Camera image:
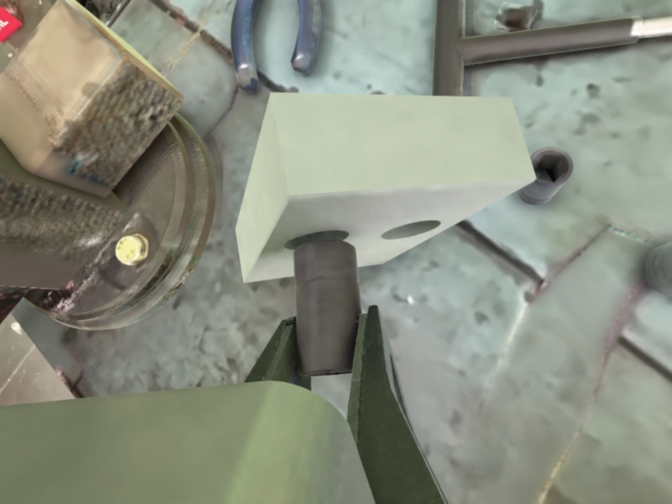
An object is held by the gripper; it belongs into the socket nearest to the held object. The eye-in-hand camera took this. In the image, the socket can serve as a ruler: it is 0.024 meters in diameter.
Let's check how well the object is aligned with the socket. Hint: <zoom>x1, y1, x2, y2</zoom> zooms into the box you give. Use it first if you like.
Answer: <zoom>210, 180, 450, 420</zoom>
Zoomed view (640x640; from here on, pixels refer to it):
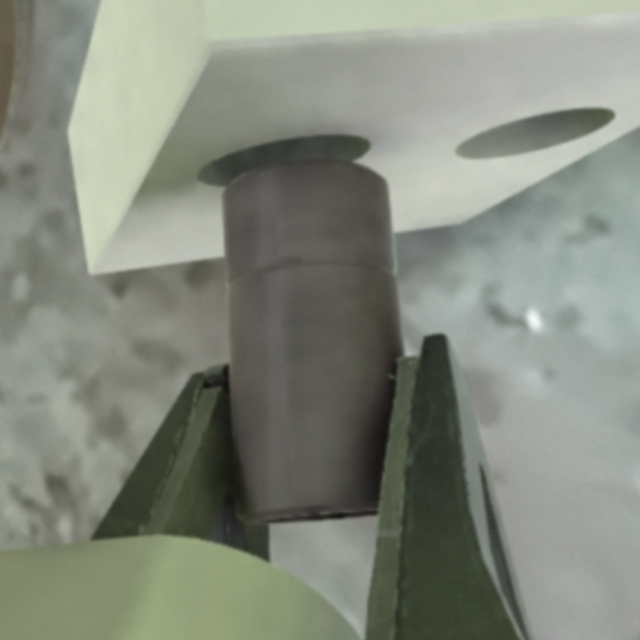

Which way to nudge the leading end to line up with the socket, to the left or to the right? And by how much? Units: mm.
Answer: Left, 2.1 mm

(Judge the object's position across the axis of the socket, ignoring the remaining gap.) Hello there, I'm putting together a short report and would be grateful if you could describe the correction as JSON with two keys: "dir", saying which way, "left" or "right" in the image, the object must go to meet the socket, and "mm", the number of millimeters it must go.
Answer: {"dir": "left", "mm": 2.1}

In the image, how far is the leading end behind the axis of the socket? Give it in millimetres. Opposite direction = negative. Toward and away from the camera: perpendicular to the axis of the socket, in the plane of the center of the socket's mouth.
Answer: -2.3

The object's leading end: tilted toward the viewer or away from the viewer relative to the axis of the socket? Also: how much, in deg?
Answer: Away, 8°

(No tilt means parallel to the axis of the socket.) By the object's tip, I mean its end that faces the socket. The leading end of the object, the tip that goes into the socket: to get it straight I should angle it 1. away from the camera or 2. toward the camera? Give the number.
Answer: 2

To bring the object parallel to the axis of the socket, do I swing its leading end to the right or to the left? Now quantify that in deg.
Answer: Left, 7°

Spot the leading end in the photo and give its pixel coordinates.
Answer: (304, 186)

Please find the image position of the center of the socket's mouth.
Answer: (284, 162)

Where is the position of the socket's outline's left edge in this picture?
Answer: (197, 179)

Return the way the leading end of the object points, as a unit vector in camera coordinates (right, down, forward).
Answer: [-0.08, -0.94, 0.33]

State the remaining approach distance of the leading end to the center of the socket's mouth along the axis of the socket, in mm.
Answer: 4.3 mm

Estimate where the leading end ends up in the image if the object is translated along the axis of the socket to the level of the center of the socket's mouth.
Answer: (299, 155)

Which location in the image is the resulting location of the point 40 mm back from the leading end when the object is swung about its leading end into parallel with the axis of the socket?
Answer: (363, 490)
